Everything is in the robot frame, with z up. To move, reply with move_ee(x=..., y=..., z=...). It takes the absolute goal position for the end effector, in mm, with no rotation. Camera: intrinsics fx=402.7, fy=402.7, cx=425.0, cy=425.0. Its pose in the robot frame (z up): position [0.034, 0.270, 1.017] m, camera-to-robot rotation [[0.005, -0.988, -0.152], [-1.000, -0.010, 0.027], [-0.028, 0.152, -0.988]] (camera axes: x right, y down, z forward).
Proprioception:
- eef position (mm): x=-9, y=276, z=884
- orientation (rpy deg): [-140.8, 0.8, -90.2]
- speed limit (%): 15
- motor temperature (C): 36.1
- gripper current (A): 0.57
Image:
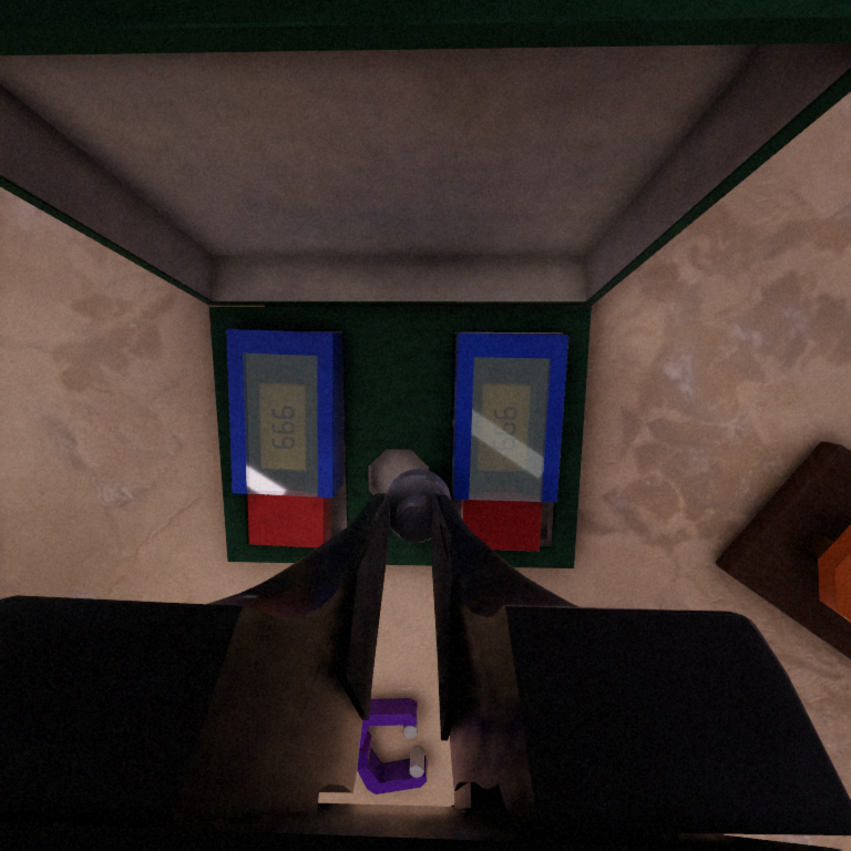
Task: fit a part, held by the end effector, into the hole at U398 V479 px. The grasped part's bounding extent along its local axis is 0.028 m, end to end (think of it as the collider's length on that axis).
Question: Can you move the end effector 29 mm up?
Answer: move_ee(x=-9, y=276, z=913)

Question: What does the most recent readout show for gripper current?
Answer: 0.57 A

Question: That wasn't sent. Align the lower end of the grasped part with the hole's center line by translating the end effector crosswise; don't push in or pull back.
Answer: move_ee(x=-9, y=287, z=884)
